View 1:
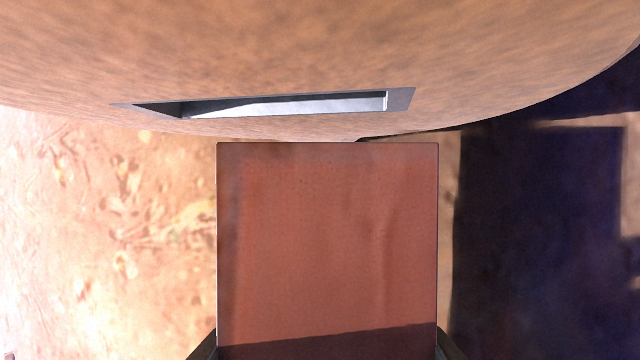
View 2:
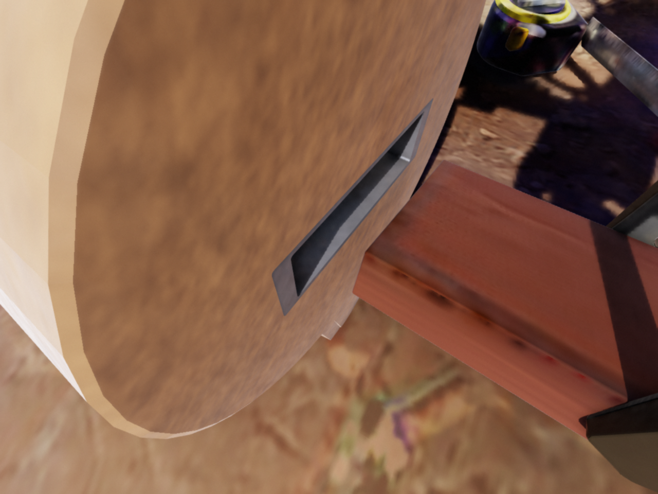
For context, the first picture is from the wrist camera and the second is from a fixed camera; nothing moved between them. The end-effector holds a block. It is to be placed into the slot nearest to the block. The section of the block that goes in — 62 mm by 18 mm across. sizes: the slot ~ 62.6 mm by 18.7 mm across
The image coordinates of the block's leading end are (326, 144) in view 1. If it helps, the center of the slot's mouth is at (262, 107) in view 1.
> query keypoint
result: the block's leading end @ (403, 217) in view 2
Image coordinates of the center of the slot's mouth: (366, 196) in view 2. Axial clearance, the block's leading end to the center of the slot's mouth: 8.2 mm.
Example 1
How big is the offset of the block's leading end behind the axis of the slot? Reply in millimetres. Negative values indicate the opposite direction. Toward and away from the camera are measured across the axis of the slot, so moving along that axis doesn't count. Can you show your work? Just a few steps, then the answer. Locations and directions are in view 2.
View 2: leading end at (403, 217), slot at (366, 196)
View 1: leading end at (326, 144), slot at (262, 107)
Let g be the gap along the axis, d the offset away from view 2's camera, and s the offset downward in view 2
s ≈ 0.8 mm
In view 2 it looks 14.0 mm out along the axis: 0.96 g + 0.28 d = 14.0
In view 1 it looks 19.2 mm across the axis (right is positive): 0.9 d - 0.43 s = 19.2
Solving: g = 8.2 mm, d = 21.7 mm
Answer: 21.7
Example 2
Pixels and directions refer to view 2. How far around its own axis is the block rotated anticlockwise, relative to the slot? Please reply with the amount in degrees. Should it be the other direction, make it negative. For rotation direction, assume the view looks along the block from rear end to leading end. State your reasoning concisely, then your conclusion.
Across its leading end, its midline runs from (395, 236) to (412, 195)
Matched to the slot, that would run from (397, 233) to (409, 198)
So it's rolled about 11° clockwise
Answer: -11
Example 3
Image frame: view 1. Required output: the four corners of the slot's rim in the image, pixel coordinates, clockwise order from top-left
(129, 104), (388, 90), (386, 110), (180, 118)
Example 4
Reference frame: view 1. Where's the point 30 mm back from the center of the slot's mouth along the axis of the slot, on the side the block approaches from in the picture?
(262, 223)
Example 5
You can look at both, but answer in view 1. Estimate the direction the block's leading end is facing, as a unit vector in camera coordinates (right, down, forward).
[0.00, -1.00, -0.02]
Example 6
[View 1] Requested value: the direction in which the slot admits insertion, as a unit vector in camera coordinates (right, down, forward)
[0.01, -1.00, -0.02]
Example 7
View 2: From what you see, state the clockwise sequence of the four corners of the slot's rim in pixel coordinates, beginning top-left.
(424, 110), (409, 161), (297, 297), (290, 257)
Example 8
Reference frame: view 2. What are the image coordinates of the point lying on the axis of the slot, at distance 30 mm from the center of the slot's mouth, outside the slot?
(473, 249)
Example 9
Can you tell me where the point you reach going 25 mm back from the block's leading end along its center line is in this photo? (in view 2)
(476, 254)
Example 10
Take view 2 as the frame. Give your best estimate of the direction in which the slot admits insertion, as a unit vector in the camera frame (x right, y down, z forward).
[-0.82, -0.48, 0.31]
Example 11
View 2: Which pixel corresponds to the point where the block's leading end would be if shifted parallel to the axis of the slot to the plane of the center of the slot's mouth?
(381, 206)
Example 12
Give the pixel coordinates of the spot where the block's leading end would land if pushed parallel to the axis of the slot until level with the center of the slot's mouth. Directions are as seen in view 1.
(326, 118)
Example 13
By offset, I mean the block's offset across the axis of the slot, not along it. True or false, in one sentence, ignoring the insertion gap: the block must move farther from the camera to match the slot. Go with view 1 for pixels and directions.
False, it must not move farther from the camera.
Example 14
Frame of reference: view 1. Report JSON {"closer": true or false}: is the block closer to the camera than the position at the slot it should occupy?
{"closer": false}
